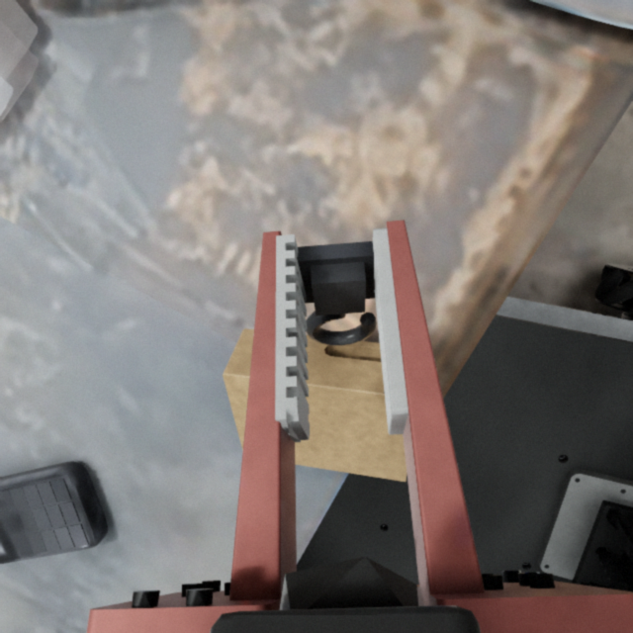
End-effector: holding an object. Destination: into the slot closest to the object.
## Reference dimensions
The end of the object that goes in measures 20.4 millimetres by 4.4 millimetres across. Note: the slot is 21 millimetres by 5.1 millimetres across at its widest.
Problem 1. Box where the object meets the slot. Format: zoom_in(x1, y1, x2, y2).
zoom_in(250, 200, 500, 450)
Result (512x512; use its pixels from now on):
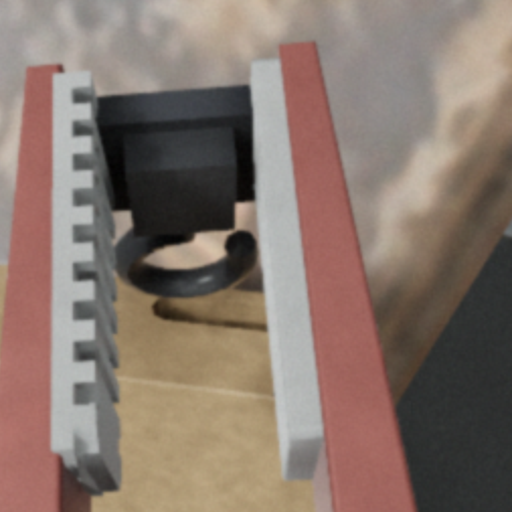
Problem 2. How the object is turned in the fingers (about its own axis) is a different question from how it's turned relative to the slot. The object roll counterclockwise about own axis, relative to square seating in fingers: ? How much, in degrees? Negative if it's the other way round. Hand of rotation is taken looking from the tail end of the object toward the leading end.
+1
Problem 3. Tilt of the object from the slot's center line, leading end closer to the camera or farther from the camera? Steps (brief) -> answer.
Leading end at (186, 290)
30 mm back along its center line: (180, 178)
If it were straight, that would be at (182, 121)
The difference has a component of 46.9 px closer to the camera
At about 4.89 px/mm, that's 46.9 / 4.89 = 9.6 mm
Its tail end leans asin(9.6 / 30) = 19° that way, so its leading end points farther from the camera
Final answer: Farther
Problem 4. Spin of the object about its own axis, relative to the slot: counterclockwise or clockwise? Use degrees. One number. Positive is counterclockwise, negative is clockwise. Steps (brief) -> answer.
Across its leading end, its midline runs from (153, 292) to (220, 288)
Matched to the slot, that would run from (153, 286) to (219, 295)
So it's rolled about 13° counterclockwise
Final answer: +13
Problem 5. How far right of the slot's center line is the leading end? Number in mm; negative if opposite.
-5.1
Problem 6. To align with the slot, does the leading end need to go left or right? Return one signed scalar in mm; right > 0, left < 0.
+5.1
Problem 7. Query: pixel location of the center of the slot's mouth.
(221, 313)
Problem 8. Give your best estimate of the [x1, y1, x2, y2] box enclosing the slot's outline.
[151, 296, 292, 332]
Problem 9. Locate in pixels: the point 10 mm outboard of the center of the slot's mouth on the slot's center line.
(221, 265)
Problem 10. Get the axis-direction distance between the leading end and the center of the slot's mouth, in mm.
5.2
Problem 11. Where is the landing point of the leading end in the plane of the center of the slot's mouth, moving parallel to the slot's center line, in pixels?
(187, 315)
